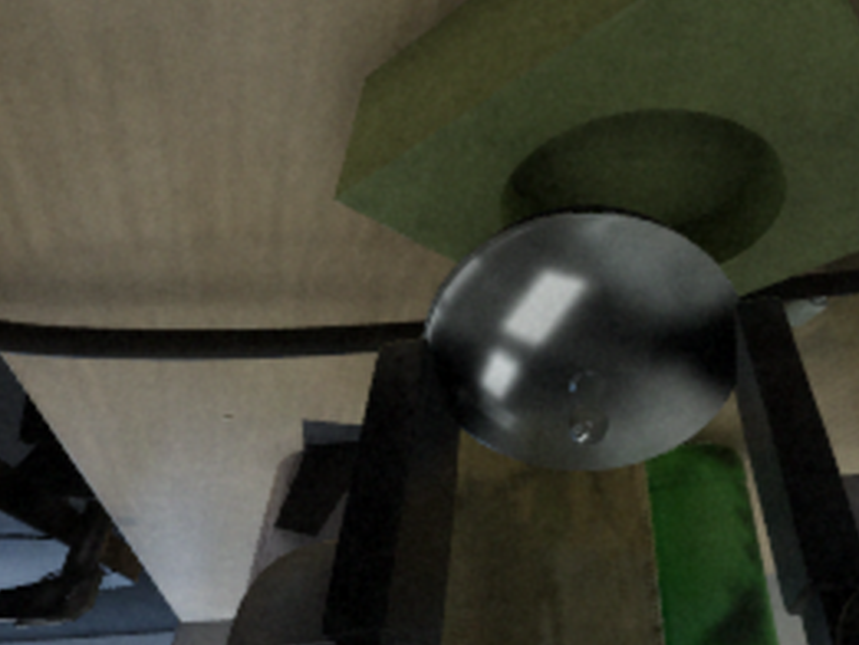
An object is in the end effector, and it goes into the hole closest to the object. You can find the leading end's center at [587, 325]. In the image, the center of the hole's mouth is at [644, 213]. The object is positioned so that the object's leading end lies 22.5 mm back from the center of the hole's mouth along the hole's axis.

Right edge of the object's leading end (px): [722, 311]
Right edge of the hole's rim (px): [785, 199]
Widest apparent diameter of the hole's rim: 289 px
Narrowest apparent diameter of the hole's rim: 174 px
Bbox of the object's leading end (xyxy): [449, 203, 721, 425]
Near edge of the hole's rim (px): [640, 110]
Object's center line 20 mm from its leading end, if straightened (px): [594, 448]
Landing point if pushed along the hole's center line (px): [580, 218]
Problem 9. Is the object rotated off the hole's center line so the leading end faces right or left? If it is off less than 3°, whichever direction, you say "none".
none
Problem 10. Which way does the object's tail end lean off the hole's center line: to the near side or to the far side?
Near side
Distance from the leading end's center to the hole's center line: 12 mm
